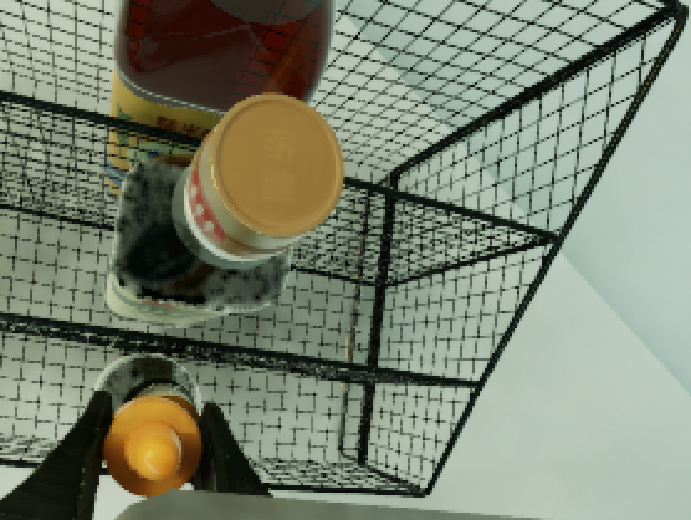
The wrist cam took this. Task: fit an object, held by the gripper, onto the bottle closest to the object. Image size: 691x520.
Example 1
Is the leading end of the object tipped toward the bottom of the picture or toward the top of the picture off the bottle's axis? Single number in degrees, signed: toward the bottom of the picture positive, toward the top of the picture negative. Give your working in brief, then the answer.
Leading end at (150, 442)
30 mm back along its center line: (156, 453)
If it were straight, that would be at (162, 461)
The difference has a component of 7.5 px toward the top of the picture
At about 3.5 px/mm, that's 7.5 / 3.5 = 2.1 mm
Its rear end leans asin(2.1 / 30) = 4° that way, so its leading end points toward the bottom of the picture
Answer: 4
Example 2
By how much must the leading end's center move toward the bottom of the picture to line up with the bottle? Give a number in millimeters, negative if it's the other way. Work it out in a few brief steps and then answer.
Leading end at (150, 442), bottle at (168, 427)
Gap along the axis ≈ 24.6 mm
Pushed straight on, it lands at (143, 431)
Its miss has a component of 3.5 px toward the bottom of the picture
Scale that way ≈ 2.56 px/mm
Offset = 3.5 / 2.56 = 1.4 mm
Answer: -1.4
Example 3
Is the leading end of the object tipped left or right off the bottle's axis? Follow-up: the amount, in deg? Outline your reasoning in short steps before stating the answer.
Leading end at (150, 442)
30 mm back along its center line: (156, 453)
If it were straight, that would be at (162, 461)
The difference has a component of 6.1 px left
At about 3.52 px/mm, that's 6.1 / 3.52 = 1.7 mm
Its rear end leans asin(1.7 / 30) = 3° that way, so its leading end points right
Answer: right, 3°
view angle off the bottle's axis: 12°
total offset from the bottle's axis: 10.0 mm
